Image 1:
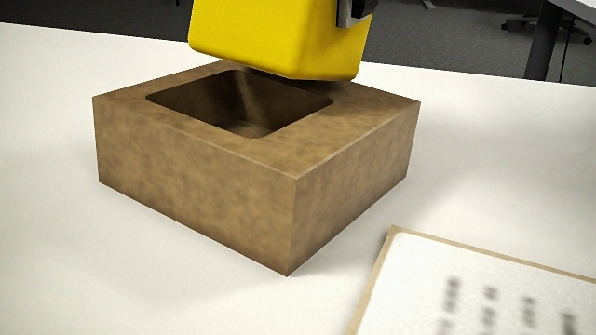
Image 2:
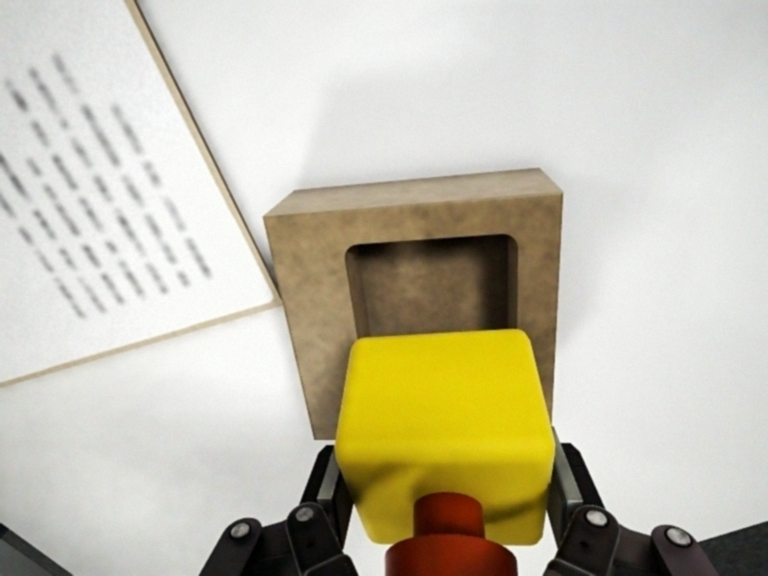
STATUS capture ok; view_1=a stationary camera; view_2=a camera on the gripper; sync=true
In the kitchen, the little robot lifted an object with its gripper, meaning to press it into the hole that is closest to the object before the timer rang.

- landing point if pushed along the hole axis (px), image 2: [442, 369]
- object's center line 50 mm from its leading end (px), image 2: [447, 494]
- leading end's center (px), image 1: [274, 67]
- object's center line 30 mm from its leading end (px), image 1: [285, 10]
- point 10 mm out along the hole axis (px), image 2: [433, 327]
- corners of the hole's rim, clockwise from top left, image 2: [342, 245], [518, 232], [516, 380], [364, 384]
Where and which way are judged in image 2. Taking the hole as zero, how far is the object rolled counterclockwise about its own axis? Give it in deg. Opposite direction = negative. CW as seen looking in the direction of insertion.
0.9
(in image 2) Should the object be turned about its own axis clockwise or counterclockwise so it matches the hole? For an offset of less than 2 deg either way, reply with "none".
none
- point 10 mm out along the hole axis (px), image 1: [243, 80]
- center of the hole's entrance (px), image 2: [433, 316]
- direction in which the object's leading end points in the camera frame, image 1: [-0.21, 0.94, 0.25]
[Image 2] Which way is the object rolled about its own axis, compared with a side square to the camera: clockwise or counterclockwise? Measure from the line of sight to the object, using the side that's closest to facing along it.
counterclockwise
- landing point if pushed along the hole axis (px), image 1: [272, 85]
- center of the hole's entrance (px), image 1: [242, 99]
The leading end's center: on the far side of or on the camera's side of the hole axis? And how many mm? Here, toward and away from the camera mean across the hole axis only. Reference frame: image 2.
far side, 28 mm
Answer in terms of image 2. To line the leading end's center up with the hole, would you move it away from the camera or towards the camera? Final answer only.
towards
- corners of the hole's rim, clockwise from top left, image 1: [139, 97], [233, 68], [338, 100], [254, 141]
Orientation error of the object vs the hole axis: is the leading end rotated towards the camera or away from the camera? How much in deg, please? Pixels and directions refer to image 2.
towards, 14.0 deg
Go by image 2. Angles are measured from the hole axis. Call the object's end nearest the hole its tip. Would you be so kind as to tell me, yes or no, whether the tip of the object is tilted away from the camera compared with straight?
No
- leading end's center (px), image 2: [442, 383]
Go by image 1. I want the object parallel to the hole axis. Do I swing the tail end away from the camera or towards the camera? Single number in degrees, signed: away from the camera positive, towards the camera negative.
-11.7
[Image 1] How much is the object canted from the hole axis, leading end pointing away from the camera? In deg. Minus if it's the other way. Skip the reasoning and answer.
-11.7
